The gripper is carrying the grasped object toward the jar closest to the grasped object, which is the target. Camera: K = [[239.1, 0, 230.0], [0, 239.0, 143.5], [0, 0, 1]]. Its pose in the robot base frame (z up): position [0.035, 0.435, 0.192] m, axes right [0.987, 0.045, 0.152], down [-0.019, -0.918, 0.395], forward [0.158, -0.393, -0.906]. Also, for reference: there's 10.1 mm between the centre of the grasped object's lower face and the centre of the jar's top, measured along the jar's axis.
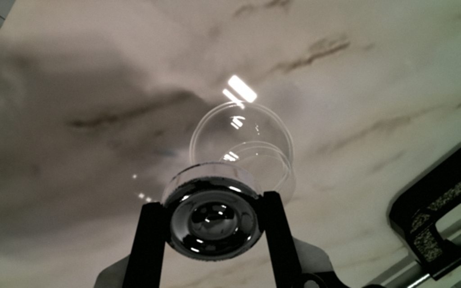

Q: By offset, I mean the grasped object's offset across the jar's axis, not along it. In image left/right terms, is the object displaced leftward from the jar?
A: Yes

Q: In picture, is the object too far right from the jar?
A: No

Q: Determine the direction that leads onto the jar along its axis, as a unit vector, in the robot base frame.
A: [0.00, 0.00, -1.00]

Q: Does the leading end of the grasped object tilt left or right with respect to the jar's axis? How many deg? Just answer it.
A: Right, 4.5 degrees

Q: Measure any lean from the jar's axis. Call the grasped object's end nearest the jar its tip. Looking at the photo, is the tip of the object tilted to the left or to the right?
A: To the right.

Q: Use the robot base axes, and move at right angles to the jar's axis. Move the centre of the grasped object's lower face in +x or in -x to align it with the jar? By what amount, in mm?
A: +x, 26.1 mm

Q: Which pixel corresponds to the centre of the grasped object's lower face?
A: [213, 205]

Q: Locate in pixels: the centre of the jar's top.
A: [257, 189]

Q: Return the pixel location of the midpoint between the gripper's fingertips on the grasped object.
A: [213, 203]

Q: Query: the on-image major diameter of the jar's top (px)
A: 83 px

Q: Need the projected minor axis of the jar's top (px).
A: 67 px

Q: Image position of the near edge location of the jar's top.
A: [248, 153]

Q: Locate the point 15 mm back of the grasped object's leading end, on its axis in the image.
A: [213, 225]

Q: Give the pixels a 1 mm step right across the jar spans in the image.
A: 1.7

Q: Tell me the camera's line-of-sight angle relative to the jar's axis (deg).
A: 37.4 degrees

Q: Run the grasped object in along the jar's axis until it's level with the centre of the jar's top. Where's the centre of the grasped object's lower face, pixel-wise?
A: [211, 193]

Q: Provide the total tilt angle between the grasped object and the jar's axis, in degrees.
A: 4.5 degrees
